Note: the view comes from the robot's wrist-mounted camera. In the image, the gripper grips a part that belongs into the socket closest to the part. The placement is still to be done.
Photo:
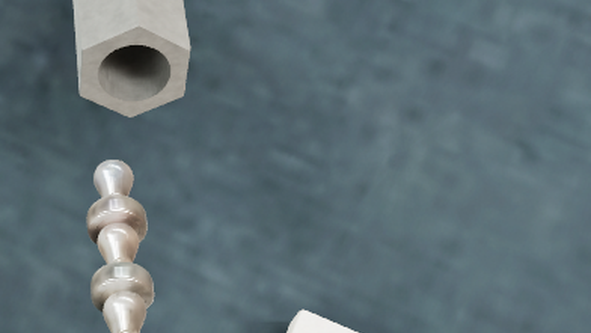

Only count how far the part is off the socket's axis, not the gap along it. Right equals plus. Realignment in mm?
6.2 mm
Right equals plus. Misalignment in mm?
-6.2 mm
